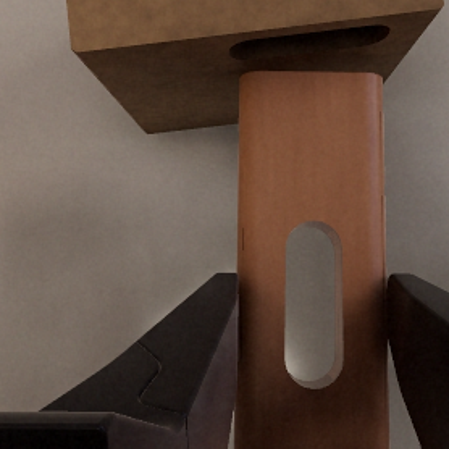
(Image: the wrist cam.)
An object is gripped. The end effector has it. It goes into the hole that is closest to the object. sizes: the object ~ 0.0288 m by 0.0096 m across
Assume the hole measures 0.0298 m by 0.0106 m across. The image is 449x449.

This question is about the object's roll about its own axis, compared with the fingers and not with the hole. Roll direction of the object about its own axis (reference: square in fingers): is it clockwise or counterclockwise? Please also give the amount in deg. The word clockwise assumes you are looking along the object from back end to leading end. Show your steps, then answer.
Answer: Across its leading end, its midline runs from [239, 79] to [381, 81]
Square in the fingers, that would run from [239, 79] to [381, 81]
So it's rolled about 0°
Final answer: 0 deg
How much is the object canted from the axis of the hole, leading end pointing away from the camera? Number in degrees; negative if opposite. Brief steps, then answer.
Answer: If it were straight, the object would be seen about 74° from end-on
It's seen about 69° from end-on
Its back end leans 74 - 69 = 5° closer to the camera, so its leading end points farther from the camera
Final answer: 5
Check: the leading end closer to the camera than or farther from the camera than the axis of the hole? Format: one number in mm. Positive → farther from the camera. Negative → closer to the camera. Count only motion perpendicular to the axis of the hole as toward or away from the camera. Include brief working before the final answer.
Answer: Leading end at [310, 80], hole at [308, 43]
Gap along the axis ≈ 4.0 mm
Pushed straight in, it lands at [308, 61]
Its miss has a component of 17.7 px farther from the camera
Scale that way ≈ 1.71 px/mm
Offset = 17.7 / 1.71 = 10.4 mm
Final answer: 10.4
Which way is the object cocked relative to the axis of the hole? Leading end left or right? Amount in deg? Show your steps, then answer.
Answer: Leading end at [310, 80]
50 mm back along its center line: [310, 331]
If it were straight, that would be at [341, 328]
The difference has a component of 30.6 px left
At about 5.2 px/mm, that's 30.6 / 5.2 = 5.9 mm
Its back end leans asin(5.9 / 50) = 7° that way, so its leading end points right
Final answer: right, 7 deg
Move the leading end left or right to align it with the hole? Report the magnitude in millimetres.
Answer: right, 0.6 mm
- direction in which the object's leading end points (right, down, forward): [0.01, -0.99, 0.14]
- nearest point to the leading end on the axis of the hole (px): [311, 64]
